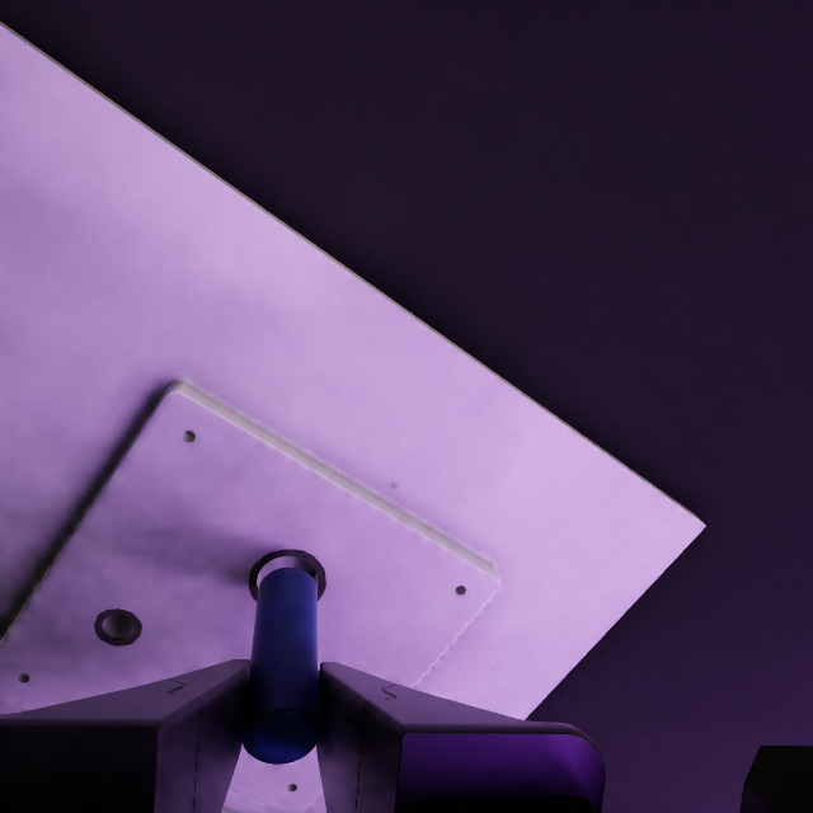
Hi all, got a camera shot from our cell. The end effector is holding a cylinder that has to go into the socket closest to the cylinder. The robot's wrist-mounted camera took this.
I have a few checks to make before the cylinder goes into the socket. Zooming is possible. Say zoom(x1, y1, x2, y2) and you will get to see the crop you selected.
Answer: zoom(150, 470, 460, 780)
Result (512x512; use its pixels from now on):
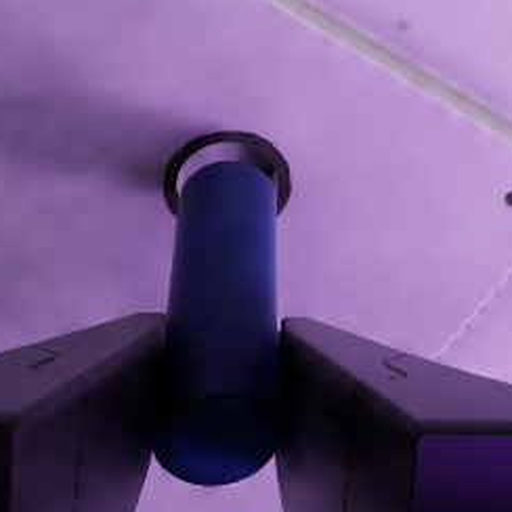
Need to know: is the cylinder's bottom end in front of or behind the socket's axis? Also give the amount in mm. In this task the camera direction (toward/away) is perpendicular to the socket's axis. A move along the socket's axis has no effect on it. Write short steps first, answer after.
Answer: Leading end at (228, 199), socket at (227, 184)
Gap along the axis ≈ 7.7 mm
Pushed straight in, it lands at (229, 171)
Its miss has a component of 13.0 px toward the viewer
Scale that way ≈ 4.92 px/mm
Offset = 13.0 / 4.92 = 2.6 mm
Answer: 2.6 mm in front
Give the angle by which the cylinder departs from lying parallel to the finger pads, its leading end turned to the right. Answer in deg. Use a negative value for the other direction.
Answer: -1
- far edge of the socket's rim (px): (225, 226)
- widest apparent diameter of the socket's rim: 101 px
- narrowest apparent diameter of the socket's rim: 83 px
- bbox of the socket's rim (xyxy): [176, 142, 277, 226]
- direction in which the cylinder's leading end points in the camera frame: [-0.13, -0.37, 0.92]
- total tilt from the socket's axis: 1°
